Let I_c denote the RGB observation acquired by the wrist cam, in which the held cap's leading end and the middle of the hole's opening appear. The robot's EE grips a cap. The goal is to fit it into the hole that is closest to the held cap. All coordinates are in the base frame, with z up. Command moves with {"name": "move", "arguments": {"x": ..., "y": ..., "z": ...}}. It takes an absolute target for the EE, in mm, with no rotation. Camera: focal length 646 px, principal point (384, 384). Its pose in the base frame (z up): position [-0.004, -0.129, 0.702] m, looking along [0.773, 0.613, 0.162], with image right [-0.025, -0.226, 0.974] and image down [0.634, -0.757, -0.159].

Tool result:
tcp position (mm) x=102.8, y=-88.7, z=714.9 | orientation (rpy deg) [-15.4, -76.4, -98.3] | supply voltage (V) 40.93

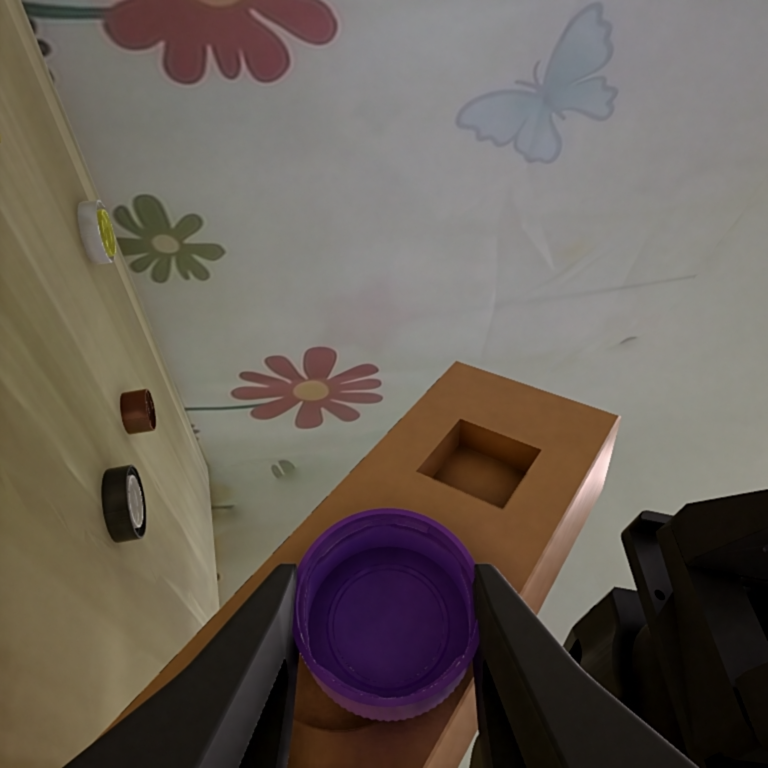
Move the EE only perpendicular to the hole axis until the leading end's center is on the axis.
{"name": "move", "arguments": {"x": 104.2, "y": -83.0, "z": 706.9}}

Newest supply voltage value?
40.93 V
